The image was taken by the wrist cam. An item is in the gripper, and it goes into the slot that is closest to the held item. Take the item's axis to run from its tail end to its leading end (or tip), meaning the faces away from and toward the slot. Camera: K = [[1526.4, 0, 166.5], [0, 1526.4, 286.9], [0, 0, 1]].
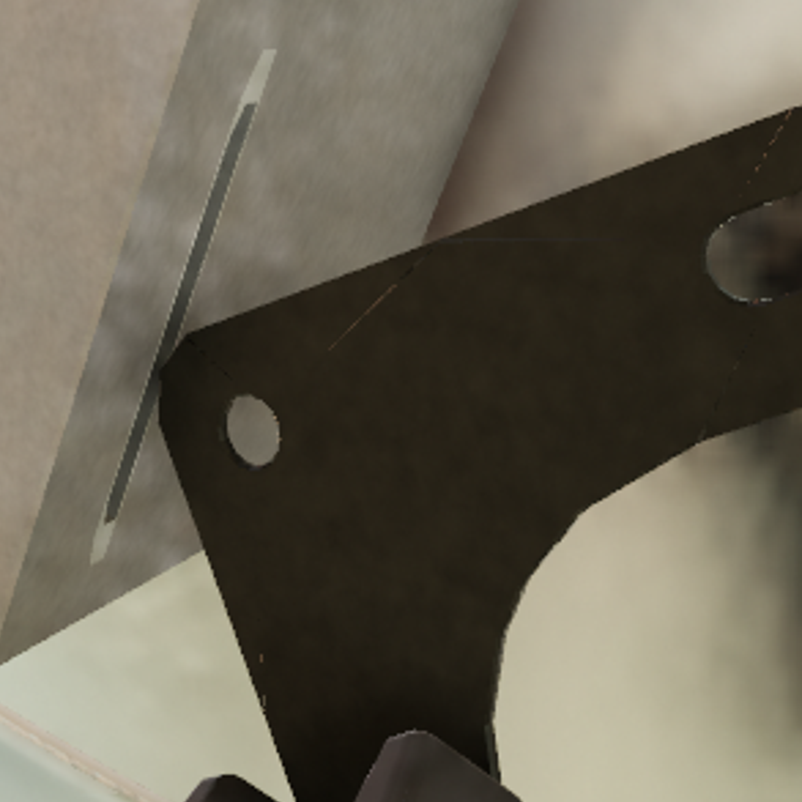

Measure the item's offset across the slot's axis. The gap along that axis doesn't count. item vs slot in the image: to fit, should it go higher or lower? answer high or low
high

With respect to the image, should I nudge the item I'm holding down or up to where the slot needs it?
up

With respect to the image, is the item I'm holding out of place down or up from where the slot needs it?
down

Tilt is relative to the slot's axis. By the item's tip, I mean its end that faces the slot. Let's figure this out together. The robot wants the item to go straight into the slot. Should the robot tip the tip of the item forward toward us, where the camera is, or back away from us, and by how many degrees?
Forward toward us, 6 degrees.

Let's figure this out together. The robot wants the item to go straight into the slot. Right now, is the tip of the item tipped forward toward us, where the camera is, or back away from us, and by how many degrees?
Back away from us, 6 degrees.

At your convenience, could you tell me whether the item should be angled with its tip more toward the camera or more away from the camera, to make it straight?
Toward
